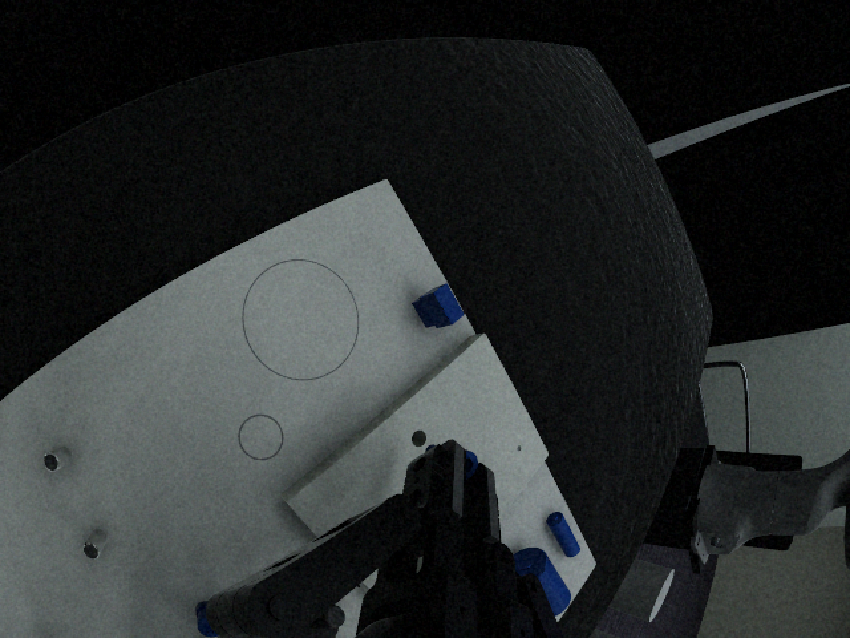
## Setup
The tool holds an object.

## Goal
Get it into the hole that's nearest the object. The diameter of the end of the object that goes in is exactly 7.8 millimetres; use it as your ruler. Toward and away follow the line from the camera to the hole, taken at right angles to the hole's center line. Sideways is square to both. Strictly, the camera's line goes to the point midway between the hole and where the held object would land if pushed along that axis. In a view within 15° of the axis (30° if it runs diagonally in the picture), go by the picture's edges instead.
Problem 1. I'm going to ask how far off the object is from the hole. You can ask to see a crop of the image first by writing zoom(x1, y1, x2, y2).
zoom(360, 380, 500, 520)
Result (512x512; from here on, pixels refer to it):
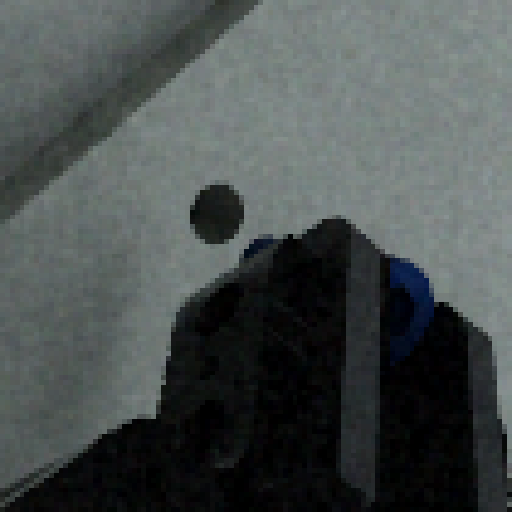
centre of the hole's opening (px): (218, 214)
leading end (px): (262, 264)
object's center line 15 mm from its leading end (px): (331, 291)
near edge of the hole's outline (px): (192, 208)
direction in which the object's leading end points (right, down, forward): [-0.52, 0.08, 0.85]
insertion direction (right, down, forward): [-0.55, 0.16, 0.82]
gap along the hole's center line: 25 mm
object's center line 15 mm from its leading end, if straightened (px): (335, 280)
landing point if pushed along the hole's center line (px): (162, 241)
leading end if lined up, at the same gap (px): (321, 232)
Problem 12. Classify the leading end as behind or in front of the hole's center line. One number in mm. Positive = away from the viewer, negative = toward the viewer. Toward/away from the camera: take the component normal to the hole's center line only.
-8
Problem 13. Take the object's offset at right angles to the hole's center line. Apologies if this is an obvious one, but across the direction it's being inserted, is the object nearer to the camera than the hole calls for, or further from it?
nearer
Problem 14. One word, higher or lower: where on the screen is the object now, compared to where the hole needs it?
lower
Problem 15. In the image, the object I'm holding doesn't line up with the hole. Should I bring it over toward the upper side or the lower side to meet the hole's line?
upper
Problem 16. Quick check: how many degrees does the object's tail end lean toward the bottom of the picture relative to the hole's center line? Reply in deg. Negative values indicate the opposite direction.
5
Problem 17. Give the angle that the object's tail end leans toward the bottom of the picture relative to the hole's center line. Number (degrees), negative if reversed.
5
